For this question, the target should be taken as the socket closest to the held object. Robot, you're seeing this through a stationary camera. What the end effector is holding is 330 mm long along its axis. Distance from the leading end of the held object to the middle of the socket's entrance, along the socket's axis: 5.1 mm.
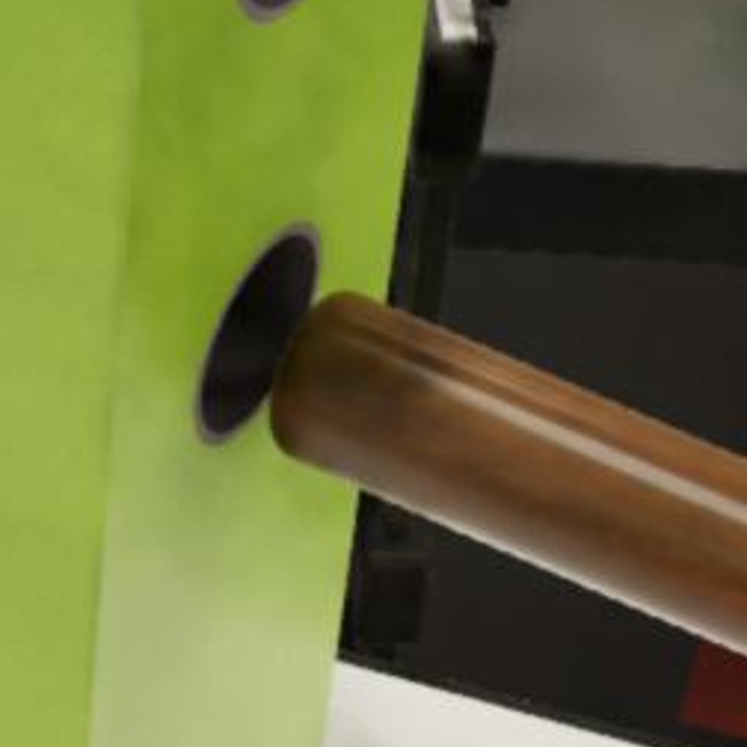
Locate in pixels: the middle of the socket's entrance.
(259, 334)
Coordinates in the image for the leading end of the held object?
(301, 365)
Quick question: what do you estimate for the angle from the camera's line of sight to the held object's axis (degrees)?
67.6
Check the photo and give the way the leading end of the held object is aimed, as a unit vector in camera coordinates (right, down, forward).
[-0.84, -0.36, 0.40]
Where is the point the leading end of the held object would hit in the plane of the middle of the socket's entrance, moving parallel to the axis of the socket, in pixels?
(254, 342)
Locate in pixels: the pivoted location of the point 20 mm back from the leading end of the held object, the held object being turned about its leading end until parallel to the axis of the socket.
(489, 457)
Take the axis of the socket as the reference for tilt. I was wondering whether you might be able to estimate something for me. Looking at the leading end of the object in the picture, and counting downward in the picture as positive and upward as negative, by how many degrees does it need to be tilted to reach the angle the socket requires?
-2.2°
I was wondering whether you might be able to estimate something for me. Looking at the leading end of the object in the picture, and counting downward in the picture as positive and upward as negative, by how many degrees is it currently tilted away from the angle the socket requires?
+2.2°
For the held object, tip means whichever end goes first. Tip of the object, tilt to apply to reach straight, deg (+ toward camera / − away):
2.9°
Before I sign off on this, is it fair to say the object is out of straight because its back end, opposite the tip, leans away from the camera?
No
